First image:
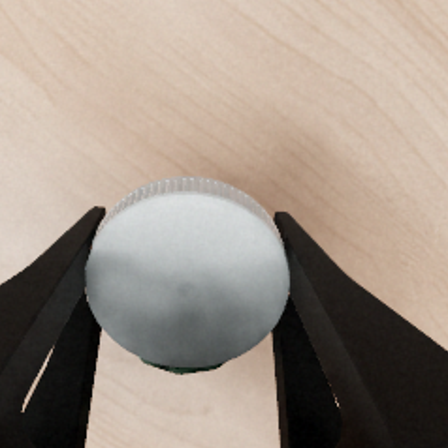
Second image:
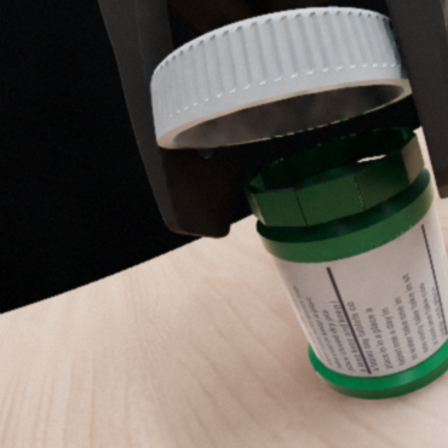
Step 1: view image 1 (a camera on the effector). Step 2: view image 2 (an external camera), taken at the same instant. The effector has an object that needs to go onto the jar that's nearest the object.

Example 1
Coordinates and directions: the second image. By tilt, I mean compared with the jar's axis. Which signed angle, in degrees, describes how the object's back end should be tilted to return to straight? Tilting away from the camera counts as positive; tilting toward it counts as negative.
-12°

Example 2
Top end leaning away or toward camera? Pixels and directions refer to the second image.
away

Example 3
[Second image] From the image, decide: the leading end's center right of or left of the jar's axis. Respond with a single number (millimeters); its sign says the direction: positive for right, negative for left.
-4.6

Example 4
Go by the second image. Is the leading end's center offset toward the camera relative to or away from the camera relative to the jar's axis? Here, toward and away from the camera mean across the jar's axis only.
Toward

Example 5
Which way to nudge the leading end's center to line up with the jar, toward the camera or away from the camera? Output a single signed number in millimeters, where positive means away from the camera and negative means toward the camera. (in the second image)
+12.7
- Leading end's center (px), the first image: (187, 268)
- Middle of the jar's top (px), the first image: (185, 310)
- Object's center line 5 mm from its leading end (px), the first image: (187, 280)
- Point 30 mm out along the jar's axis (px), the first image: (184, 369)
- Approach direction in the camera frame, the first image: [0.01, -0.08, 1.00]
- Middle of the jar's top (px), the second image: (328, 155)
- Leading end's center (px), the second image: (289, 121)
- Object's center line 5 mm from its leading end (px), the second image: (282, 91)
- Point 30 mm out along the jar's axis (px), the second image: (281, 10)
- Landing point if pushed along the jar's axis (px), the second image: (308, 178)
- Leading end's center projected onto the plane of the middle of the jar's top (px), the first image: (187, 256)

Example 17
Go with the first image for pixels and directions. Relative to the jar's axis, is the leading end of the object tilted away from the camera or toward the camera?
Toward
